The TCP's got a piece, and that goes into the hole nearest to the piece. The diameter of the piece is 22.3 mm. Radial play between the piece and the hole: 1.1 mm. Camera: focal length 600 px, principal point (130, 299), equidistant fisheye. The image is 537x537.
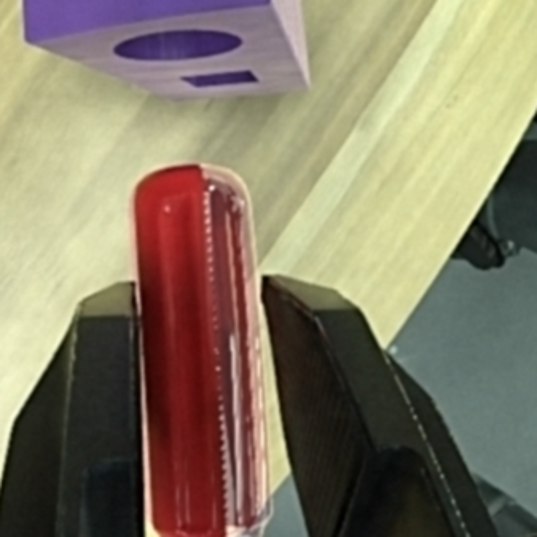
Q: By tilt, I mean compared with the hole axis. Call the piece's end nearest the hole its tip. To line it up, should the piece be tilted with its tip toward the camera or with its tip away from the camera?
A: Tilt it 17.1° with its tip toward the camera.
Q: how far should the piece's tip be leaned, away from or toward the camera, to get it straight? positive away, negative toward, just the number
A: -17.1°
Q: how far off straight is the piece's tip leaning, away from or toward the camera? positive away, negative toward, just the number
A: +17.1°
